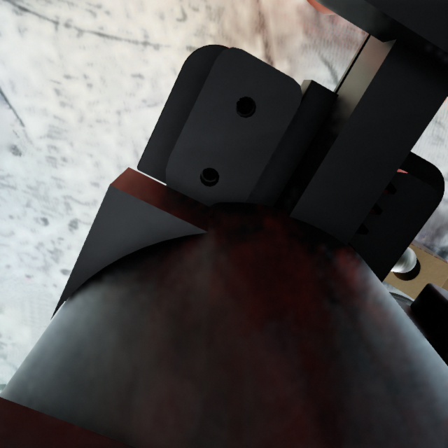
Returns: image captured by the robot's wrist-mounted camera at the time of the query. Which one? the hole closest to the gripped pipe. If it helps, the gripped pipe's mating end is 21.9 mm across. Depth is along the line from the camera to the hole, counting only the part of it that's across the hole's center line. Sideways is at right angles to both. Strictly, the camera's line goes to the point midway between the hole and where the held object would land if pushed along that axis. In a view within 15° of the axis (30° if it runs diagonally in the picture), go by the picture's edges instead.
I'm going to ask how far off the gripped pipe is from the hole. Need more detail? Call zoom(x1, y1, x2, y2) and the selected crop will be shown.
zoom(340, 220, 440, 320)
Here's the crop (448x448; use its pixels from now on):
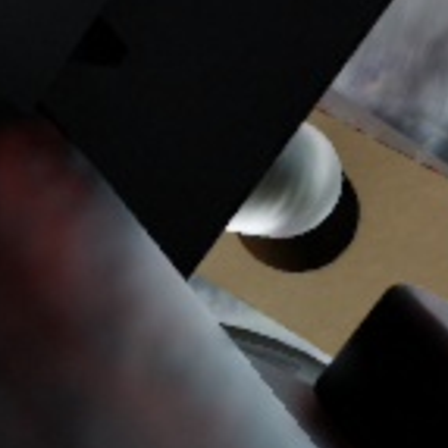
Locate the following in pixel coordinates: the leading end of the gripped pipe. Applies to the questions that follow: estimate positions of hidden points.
[277, 176]
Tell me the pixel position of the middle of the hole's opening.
[294, 211]
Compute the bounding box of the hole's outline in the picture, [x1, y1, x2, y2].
[232, 151, 359, 272]
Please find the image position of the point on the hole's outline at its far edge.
[238, 184]
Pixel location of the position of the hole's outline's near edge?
[352, 240]
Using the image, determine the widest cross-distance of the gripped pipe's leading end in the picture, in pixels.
129
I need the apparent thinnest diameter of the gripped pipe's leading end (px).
120
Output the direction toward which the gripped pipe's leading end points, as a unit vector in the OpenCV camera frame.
[0.64, 0.14, 0.76]
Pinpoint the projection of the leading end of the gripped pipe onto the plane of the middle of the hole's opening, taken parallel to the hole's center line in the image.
[319, 197]
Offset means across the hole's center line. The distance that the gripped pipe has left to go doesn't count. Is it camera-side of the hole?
Yes.
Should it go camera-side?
No.
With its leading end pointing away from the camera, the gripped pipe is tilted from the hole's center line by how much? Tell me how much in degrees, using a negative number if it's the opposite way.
+5.6
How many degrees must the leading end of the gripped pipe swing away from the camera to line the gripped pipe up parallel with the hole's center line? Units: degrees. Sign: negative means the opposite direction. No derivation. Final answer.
-5.6
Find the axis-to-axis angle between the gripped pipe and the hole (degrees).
6.8
